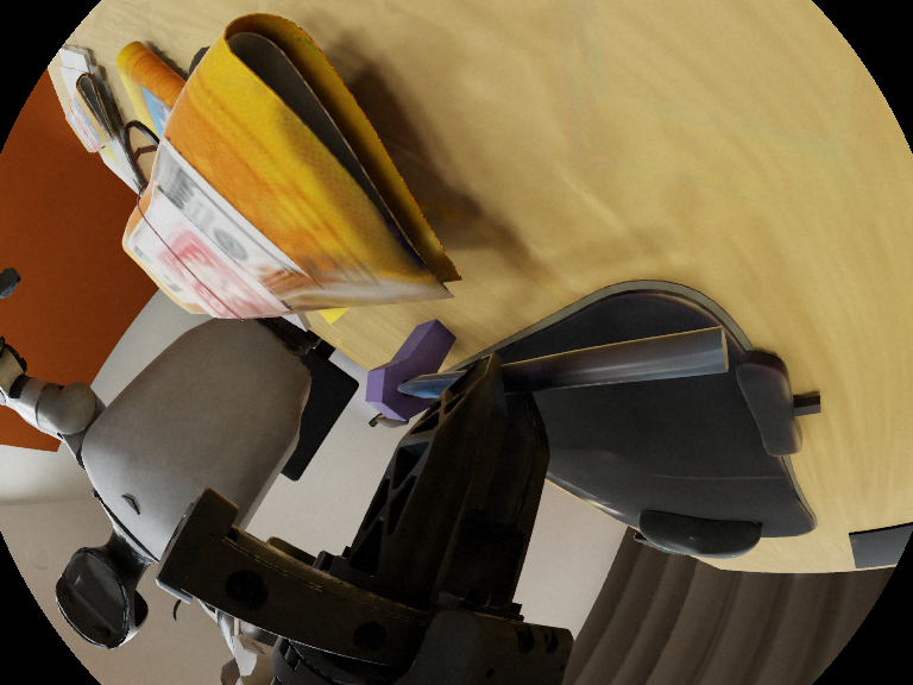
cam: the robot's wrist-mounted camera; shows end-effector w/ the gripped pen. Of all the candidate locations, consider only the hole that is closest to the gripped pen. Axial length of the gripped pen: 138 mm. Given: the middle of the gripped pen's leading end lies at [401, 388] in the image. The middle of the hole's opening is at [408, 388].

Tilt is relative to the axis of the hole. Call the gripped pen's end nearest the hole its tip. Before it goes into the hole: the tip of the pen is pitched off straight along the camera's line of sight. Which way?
Toward the lens

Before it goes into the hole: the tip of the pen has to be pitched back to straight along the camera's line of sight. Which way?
Away from the lens

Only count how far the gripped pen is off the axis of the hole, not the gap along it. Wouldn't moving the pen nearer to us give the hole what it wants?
No

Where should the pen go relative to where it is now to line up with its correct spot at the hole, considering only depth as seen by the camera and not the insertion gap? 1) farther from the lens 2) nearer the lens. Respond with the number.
1

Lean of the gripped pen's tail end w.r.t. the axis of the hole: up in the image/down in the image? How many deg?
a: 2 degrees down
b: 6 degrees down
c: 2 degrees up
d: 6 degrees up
c

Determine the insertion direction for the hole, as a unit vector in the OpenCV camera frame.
[-0.58, 0.12, 0.81]

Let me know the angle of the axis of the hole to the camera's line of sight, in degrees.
27 degrees

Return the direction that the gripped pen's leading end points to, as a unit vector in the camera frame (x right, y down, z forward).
[-0.61, 0.16, 0.78]

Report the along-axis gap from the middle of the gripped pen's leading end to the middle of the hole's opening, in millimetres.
2 mm

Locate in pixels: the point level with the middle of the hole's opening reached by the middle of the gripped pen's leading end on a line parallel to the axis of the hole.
[399, 388]
